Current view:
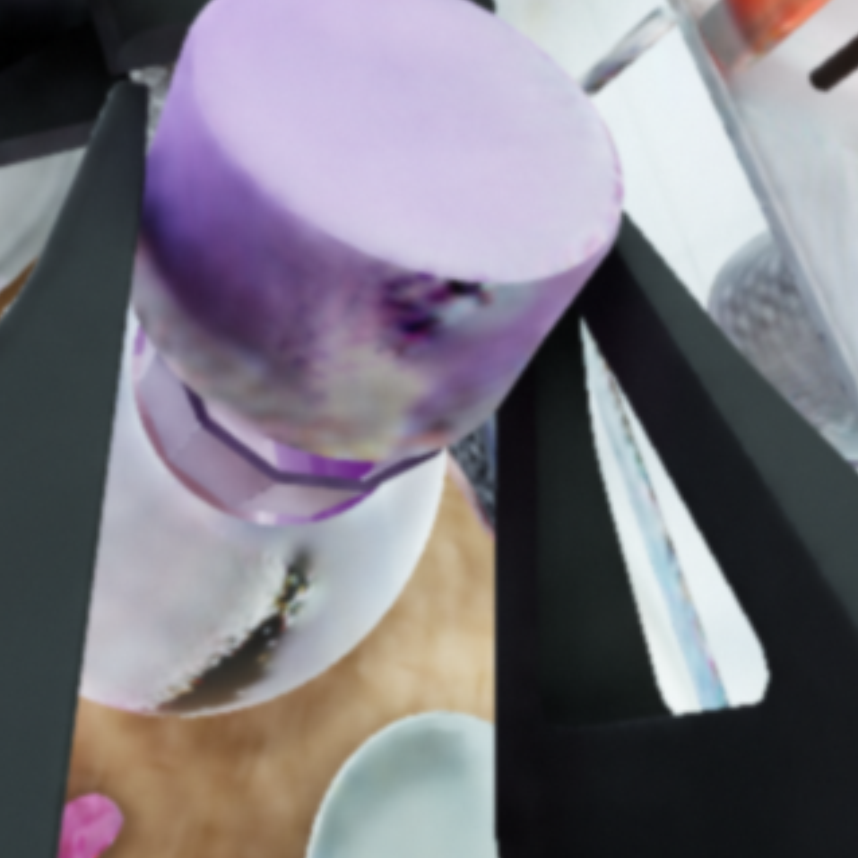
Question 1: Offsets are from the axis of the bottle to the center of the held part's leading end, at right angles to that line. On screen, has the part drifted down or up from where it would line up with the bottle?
Up

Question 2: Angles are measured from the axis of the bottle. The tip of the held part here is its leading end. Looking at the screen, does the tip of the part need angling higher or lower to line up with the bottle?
Higher

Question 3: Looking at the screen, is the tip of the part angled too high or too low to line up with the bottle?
Too low

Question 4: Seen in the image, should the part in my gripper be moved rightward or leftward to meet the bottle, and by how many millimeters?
Rightward, 3.7 mm

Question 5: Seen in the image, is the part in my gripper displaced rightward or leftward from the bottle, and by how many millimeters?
Leftward, 3.7 mm

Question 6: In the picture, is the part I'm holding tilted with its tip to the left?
Yes

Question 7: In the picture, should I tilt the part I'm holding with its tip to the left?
No

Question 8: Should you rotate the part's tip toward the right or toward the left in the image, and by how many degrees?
Toward the right, 3°
